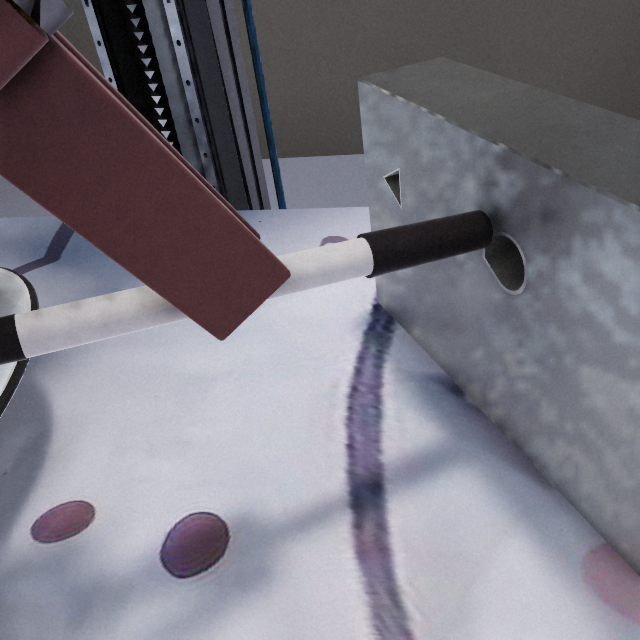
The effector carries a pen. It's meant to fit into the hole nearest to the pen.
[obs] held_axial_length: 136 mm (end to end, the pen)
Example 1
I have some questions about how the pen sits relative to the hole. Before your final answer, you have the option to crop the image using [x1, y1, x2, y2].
[300, 110, 540, 350]
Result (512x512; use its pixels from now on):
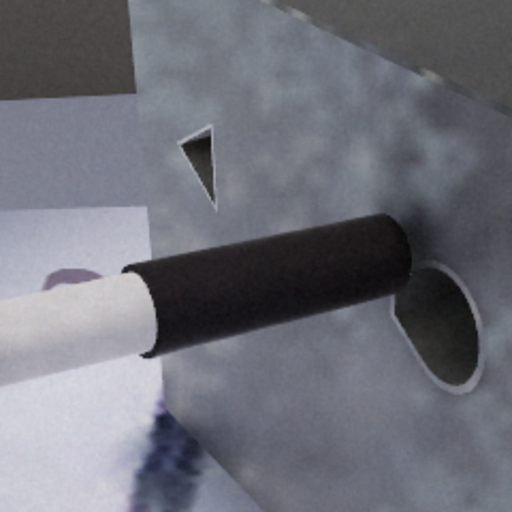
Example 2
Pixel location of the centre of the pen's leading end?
(386, 250)
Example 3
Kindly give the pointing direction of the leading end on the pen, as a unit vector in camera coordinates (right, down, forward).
[0.92, -0.24, 0.31]
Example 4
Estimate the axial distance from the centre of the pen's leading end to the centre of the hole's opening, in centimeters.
0.2 cm
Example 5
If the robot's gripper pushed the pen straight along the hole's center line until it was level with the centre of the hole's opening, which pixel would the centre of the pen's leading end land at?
(400, 245)
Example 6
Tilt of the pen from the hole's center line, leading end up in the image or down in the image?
down
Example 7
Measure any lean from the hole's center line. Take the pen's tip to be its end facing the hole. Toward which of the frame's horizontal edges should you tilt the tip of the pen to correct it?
Toward the top edge
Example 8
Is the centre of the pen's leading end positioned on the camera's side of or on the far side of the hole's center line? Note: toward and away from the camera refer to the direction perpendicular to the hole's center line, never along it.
far side
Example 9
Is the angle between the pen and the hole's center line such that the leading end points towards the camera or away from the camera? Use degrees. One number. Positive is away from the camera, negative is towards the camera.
+4
